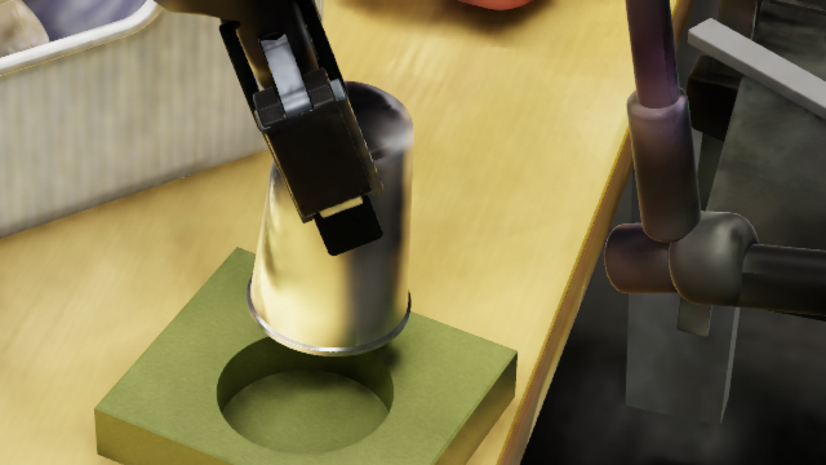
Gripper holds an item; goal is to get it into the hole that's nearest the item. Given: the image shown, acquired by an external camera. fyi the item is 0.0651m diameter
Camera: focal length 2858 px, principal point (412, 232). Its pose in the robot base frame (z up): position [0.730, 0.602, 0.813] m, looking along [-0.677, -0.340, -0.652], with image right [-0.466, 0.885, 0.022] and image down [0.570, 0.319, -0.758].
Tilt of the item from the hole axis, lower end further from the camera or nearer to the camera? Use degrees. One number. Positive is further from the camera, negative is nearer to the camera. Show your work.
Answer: Lower end at (328, 300)
20 mm back along its center line: (332, 261)
If it were straight, that would be at (328, 262)
The difference has a component of 0.5 px further from the camera
At about 1.7 px/mm, that's 0.5 / 1.7 = 0.3 mm
Its rear end leans asin(0.3 / 20) = 1° that way, so its lower end points nearer to the camera
Answer: -1
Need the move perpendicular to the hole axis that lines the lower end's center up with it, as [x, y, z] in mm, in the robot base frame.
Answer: [21.0, 1.1, 0.0]
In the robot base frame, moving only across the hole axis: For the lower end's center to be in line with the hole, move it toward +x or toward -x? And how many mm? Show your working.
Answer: Move to the right ≈ -9.3 mm, along [-0.49, 0.87, 0.00]
Move further from the camera ≈ -18.9 mm, along [-0.87, -0.49, 0.00]
x: -9.3 × -0.49 + -18.9 × -0.87 = 21.0 mm
Answer: +x, 21.0 mm
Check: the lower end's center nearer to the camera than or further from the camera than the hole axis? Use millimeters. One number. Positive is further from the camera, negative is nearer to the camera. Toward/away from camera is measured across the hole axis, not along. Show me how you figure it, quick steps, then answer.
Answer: Lower end at (328, 300), hole at (305, 391)
Gap along the axis ≈ 31.3 mm
Pushed straight in, it lands at (328, 358)
Its miss has a component of 32.7 px further from the camera
Scale that way ≈ 1.73 px/mm
Offset = 32.7 / 1.73 = 18.9 mm
Answer: +18.9
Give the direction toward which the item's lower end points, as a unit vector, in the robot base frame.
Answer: [0.05, -0.06, -1.00]
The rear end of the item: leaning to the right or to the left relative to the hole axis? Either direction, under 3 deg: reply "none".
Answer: Right
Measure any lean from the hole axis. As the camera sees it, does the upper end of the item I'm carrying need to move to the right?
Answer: No
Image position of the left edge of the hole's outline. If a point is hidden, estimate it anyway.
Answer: (216, 391)
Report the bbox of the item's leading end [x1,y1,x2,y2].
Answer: [246, 246, 410, 356]
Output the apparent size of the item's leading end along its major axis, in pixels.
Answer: 165 px
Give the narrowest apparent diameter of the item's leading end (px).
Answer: 109 px
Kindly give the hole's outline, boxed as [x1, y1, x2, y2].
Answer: [216, 330, 394, 454]
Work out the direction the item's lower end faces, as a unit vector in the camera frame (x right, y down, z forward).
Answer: [-0.10, 0.76, 0.64]
